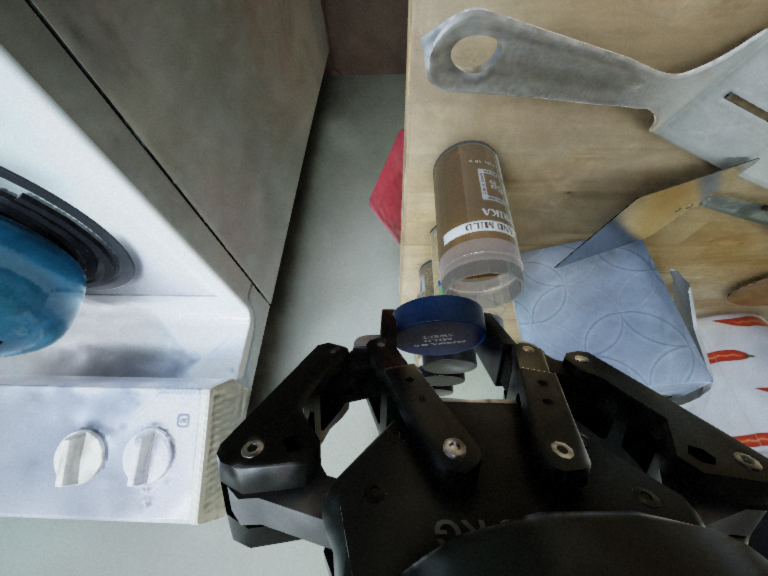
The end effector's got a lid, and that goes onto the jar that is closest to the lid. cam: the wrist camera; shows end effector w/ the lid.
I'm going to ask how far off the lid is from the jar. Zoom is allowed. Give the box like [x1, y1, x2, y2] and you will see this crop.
[260, 150, 570, 460]
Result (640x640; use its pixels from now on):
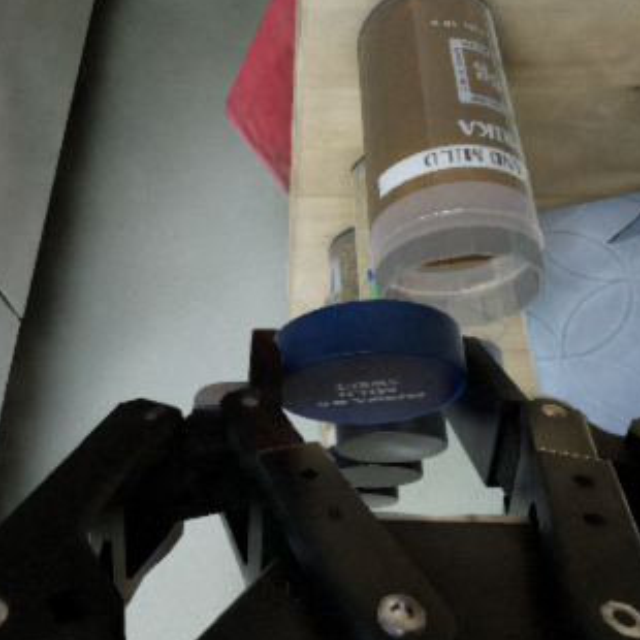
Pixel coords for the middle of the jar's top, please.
(460, 295)
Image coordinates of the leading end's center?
(364, 345)
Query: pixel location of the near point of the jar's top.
(461, 252)
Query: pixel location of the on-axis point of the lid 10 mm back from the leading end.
(367, 381)
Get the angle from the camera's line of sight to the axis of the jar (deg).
62.4
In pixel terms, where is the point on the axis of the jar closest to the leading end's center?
(467, 339)
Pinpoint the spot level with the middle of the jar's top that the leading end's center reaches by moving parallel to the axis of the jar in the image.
(361, 302)
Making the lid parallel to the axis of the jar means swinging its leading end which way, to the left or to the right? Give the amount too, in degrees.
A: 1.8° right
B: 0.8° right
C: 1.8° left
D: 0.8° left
A
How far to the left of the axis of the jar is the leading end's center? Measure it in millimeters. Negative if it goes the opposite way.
+25.6
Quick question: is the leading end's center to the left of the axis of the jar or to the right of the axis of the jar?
Left
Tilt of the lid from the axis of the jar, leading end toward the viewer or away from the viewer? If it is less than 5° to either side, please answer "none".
none
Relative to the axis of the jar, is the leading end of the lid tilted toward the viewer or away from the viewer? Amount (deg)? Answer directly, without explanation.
1.3° away
